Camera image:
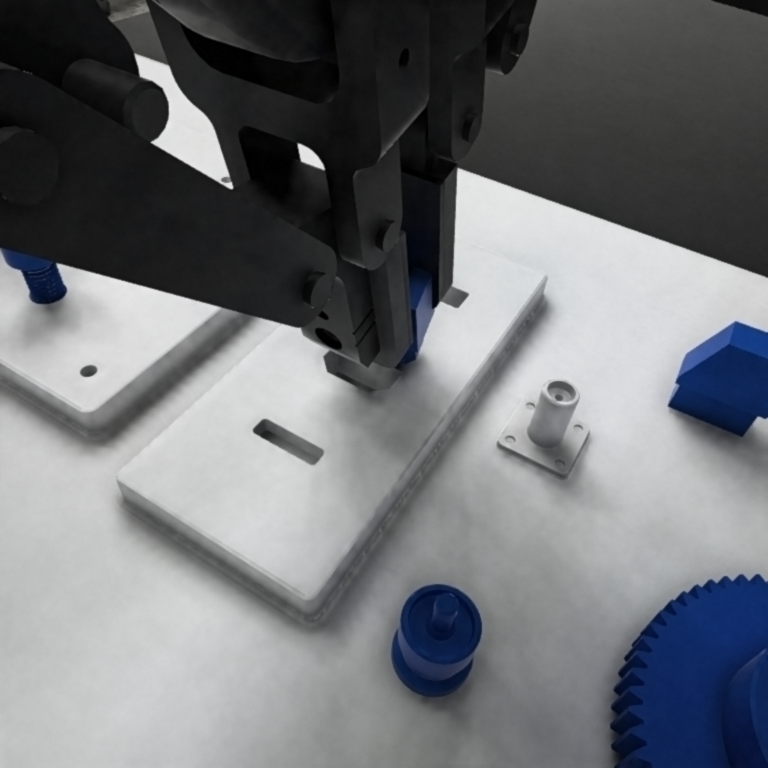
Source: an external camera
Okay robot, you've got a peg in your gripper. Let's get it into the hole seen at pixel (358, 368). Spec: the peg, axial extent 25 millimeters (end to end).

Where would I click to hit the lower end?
[386, 344]
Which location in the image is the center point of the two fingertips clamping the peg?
[382, 293]
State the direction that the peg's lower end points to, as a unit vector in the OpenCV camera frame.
[0.07, 0.52, 0.85]
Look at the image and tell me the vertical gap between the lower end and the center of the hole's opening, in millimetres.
1.5
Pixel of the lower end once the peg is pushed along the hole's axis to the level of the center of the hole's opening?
[386, 349]
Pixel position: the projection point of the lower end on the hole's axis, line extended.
[359, 364]
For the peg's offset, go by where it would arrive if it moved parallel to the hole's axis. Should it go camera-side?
Yes.
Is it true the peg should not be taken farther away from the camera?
Yes
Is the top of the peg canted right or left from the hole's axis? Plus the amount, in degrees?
7° left
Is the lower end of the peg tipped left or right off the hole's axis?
right
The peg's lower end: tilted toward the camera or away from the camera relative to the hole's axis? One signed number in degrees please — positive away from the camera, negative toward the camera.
+12
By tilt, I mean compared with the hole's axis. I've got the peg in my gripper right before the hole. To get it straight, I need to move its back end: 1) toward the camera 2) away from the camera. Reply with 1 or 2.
2
